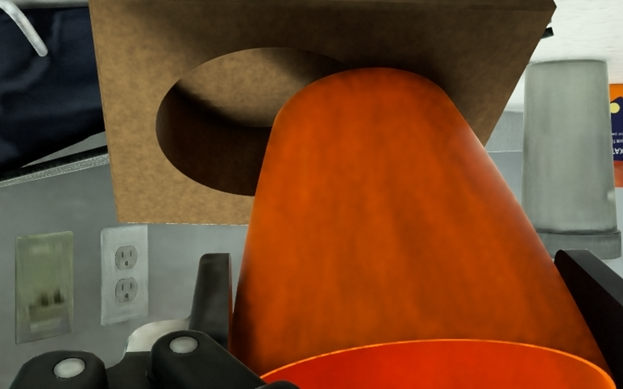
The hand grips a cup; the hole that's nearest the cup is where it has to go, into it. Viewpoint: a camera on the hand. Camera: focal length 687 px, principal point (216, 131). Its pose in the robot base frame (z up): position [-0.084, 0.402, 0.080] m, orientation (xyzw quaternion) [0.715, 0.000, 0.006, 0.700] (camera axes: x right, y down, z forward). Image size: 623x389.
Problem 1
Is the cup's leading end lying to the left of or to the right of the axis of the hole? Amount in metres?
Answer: Right, 0.026 m
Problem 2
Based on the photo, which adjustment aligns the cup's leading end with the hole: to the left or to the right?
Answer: Left
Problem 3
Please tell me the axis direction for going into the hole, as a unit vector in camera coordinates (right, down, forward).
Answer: [0.00, -0.76, 0.66]
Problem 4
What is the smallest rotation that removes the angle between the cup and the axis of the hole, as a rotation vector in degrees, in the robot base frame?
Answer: [0, 0, 0]
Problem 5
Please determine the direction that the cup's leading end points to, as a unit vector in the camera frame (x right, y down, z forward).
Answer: [0.01, -0.75, 0.66]
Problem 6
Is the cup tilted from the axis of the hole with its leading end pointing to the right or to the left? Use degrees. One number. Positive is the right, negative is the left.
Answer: 1
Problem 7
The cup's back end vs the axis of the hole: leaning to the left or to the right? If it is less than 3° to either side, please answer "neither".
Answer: neither
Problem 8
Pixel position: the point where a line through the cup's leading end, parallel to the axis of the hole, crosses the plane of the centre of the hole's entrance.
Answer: (360, 125)
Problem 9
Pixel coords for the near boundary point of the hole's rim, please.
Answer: (251, 48)
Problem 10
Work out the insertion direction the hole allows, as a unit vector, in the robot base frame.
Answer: [0.01, -0.64, -0.77]
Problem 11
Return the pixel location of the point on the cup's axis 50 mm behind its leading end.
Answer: (388, 291)
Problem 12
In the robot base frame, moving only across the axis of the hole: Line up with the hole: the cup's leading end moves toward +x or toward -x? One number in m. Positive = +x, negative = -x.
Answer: -0.026
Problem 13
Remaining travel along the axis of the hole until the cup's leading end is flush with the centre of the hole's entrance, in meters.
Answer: 0.002 m
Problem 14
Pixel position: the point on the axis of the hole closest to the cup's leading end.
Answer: (268, 136)
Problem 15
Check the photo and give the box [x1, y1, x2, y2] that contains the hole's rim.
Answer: [155, 47, 381, 196]
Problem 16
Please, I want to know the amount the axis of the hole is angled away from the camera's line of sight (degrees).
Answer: 49°
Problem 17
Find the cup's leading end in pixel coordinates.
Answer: (361, 130)
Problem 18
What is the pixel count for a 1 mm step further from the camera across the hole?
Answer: 2.3
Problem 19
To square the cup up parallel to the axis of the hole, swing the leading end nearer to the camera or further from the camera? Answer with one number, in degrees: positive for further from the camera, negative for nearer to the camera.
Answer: 0
